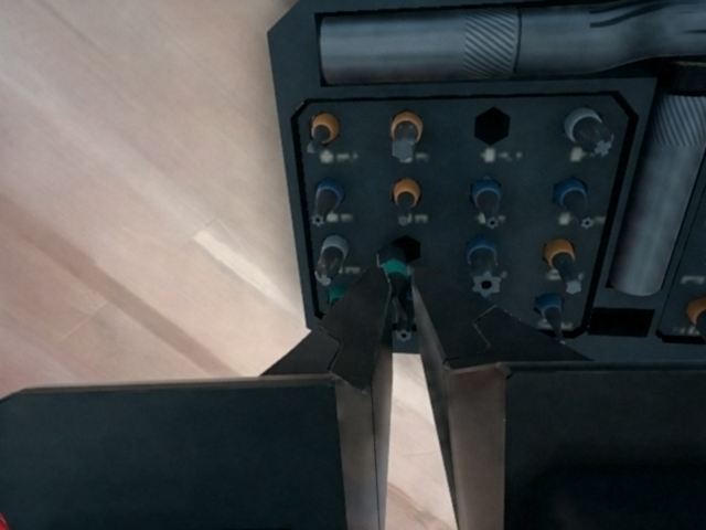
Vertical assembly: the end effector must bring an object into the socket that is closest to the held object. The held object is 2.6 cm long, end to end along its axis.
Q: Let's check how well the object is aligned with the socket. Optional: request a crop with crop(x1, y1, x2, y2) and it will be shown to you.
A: crop(340, 200, 470, 330)
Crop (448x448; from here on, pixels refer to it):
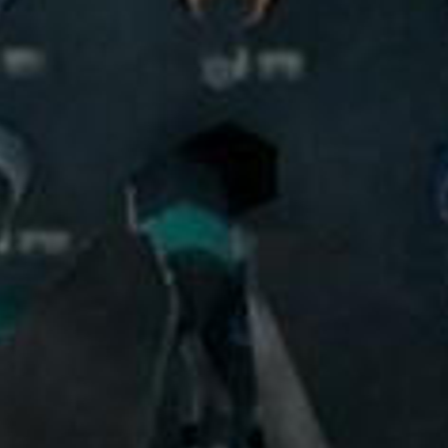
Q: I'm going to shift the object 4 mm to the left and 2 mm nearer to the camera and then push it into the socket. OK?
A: Not yet. That move goes the wrong way. Swing the object's back end 8 degrees to the left and 7 degrees further from the camera, pivoting on its leading end. Shift the object 4 mm to the right and 2 mm nearer to the camera. Then guide it straight in.
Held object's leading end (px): (173, 191)
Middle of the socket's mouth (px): (228, 171)
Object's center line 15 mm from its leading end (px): (191, 289)
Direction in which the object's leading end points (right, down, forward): [-0.01, -0.43, 0.90]
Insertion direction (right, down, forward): [0.14, -0.52, 0.84]
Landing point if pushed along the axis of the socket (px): (174, 182)
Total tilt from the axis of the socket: 11 degrees
